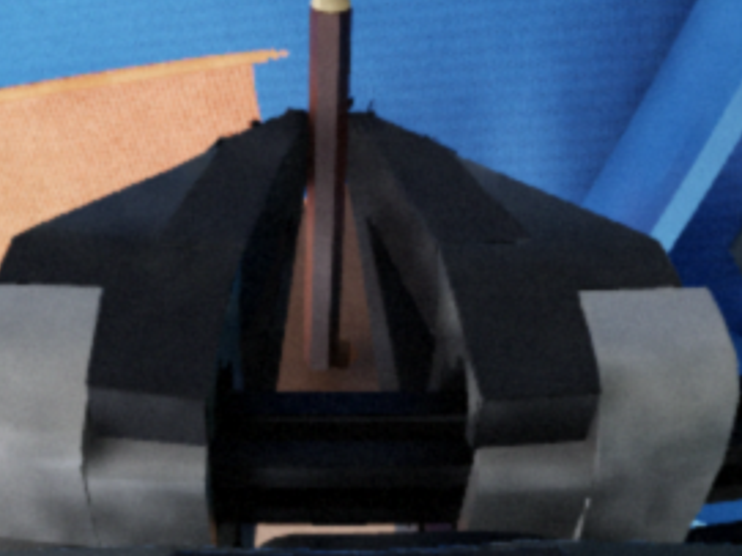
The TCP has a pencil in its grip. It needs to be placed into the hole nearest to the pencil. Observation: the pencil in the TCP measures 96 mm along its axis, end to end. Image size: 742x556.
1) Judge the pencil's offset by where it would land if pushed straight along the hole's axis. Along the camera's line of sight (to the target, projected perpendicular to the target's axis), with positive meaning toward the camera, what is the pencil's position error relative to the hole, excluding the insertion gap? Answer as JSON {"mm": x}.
{"mm": 5.4}
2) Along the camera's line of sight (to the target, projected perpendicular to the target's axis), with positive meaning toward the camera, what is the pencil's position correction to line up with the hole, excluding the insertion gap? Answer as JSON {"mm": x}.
{"mm": -5.4}
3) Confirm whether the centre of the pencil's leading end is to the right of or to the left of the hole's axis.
Left
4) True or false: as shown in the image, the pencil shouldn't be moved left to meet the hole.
True
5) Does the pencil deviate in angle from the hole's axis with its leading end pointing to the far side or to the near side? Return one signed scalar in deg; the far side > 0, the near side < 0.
+1
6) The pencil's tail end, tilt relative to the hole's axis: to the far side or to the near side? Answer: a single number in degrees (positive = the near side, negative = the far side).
+1
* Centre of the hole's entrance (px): (336, 353)
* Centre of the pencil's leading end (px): (320, 361)
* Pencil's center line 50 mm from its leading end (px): (329, 146)
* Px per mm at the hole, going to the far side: 3.1
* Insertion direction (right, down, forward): [-0.02, 0.90, 0.44]
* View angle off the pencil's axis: 48°
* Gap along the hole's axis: 2.3 mm
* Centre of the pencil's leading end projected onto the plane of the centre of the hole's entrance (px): (320, 369)
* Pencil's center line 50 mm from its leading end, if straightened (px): (331, 144)
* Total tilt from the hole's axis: 1°
